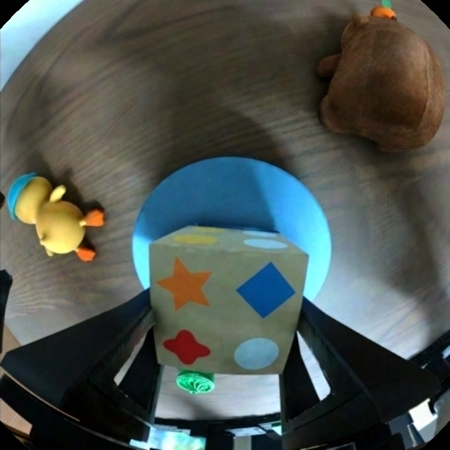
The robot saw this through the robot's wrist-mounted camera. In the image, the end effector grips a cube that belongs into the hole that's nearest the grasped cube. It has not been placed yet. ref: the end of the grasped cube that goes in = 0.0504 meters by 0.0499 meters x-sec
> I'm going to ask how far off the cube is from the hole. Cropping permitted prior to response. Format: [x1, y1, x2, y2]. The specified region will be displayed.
[110, 150, 340, 380]
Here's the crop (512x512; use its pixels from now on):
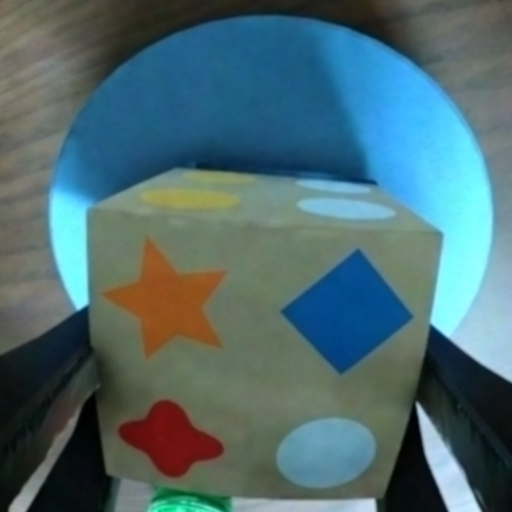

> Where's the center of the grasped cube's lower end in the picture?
(266, 273)

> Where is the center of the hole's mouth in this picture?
(267, 261)

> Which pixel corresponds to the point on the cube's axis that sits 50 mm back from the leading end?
(254, 387)

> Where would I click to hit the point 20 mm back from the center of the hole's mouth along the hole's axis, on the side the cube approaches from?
(264, 305)

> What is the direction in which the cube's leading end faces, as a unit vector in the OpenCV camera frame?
[0.05, -0.11, 0.99]

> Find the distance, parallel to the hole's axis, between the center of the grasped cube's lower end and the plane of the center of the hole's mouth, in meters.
0.007 m

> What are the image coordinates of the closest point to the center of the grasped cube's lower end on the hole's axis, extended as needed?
(266, 275)

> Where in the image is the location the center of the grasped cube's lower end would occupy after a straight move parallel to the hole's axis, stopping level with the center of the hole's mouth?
(267, 259)

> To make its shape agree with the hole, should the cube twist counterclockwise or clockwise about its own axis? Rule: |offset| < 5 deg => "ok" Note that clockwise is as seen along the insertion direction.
ok

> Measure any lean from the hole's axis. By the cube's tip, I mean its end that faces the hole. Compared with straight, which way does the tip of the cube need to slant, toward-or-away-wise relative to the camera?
Toward the camera

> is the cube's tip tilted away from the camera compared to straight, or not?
yes

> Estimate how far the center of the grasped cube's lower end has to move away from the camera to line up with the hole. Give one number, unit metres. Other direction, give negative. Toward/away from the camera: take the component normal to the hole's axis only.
0.001
